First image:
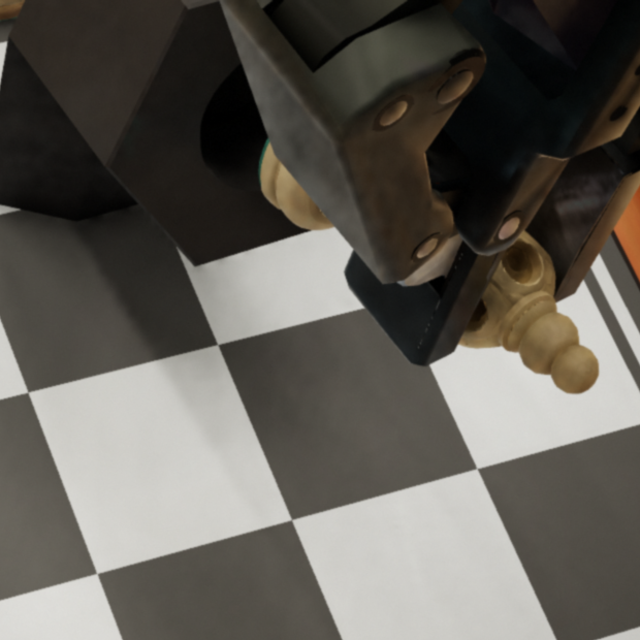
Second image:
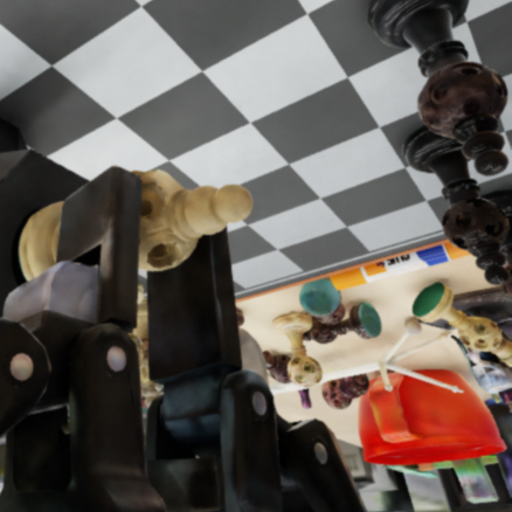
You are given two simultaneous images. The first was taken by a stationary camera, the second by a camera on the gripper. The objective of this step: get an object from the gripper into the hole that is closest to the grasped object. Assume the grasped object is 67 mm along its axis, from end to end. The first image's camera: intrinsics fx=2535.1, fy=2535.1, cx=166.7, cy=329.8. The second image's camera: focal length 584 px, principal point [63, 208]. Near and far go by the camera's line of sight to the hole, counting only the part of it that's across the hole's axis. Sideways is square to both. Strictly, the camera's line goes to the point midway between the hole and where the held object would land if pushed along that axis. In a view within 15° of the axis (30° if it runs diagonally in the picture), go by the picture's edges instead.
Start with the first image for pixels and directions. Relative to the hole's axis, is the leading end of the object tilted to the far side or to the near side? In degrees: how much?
Near side, 15 degrees
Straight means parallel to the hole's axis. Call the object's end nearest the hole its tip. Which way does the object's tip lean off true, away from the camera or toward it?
Toward
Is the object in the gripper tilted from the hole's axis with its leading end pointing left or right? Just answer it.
Left
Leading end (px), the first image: [318, 135]
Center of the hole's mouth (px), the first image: [275, 118]
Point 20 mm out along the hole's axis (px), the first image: [328, 181]
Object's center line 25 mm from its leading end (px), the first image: [415, 223]
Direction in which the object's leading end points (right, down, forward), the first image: [-0.60, -0.61, 0.51]
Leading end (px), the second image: [58, 254]
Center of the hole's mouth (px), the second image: [47, 252]
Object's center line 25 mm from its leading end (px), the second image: [111, 236]
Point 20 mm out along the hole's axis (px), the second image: [95, 255]
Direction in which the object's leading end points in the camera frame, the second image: [-0.54, 0.24, 0.81]
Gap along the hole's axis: 0.92 cm
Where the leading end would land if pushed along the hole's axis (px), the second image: [38, 252]
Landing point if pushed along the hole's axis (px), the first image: [294, 107]
